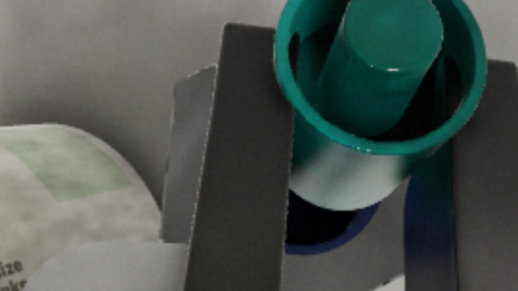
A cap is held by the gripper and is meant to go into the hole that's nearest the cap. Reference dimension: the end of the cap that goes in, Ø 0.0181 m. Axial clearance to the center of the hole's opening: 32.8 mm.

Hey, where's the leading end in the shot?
[339, 139]
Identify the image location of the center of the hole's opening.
[302, 169]
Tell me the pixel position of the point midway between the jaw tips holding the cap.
[354, 121]
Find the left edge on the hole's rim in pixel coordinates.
[228, 168]
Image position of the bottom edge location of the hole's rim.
[302, 245]
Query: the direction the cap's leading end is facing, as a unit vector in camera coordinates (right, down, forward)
[-0.16, 0.48, 0.86]
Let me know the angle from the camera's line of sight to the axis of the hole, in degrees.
7°
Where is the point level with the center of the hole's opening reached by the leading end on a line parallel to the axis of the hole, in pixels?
[317, 172]
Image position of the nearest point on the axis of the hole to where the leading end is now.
[321, 135]
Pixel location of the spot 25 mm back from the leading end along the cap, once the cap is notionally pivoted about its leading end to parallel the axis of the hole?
[364, 101]
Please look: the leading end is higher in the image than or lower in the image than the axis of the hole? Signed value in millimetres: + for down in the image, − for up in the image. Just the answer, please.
0.4
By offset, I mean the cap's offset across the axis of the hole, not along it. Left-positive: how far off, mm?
-1.9 mm
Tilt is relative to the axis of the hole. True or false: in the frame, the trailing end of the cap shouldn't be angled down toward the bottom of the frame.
False
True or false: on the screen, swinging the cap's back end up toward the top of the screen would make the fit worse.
True
